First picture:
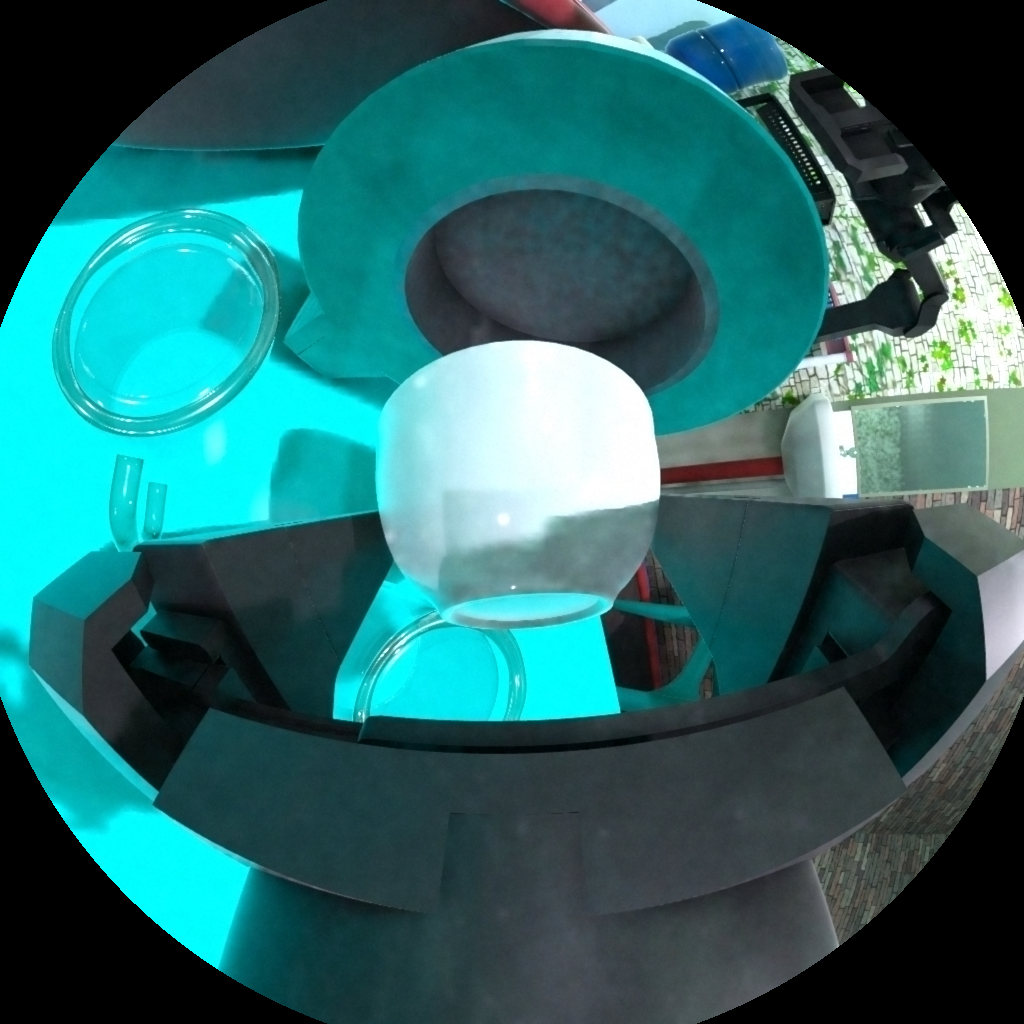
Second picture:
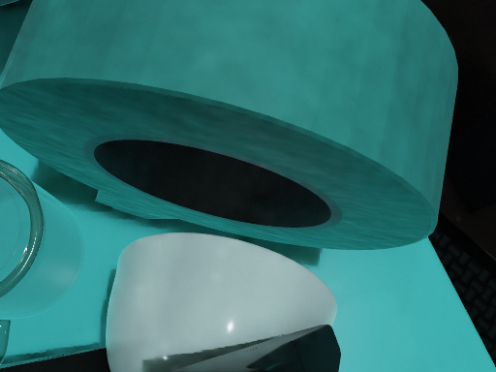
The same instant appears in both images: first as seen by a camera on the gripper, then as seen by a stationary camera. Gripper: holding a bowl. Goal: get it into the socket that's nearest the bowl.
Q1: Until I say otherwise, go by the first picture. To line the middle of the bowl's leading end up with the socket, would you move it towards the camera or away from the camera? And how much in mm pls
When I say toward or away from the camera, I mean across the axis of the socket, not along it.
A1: towards, 24.4 mm

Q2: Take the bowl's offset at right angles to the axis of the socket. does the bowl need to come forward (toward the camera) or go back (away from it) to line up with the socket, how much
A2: forward, 24.4 mm

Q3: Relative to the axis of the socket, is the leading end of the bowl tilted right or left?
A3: left

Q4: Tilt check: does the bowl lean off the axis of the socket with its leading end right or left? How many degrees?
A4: left, 12°

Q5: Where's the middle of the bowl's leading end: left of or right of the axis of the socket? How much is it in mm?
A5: left, 3.0 mm

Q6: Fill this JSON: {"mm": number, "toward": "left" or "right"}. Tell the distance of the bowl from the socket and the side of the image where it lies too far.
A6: {"mm": 3.0, "toward": "left"}

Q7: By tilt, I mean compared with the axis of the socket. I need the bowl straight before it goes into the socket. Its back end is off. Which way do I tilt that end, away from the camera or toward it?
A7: Away from the camera.

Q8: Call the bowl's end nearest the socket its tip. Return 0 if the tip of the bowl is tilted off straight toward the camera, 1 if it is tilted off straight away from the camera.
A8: 1
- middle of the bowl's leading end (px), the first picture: (515, 450)
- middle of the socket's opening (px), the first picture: (550, 322)
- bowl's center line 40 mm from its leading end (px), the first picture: (524, 579)
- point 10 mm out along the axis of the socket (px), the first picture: (546, 348)
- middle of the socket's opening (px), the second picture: (212, 190)
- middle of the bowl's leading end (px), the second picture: (226, 290)
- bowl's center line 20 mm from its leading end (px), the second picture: (213, 341)
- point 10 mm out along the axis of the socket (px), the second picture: (205, 217)
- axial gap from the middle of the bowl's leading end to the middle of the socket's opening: 30.9 mm
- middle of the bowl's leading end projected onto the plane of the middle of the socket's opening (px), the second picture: (245, 212)
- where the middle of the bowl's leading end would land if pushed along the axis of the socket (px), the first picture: (532, 368)
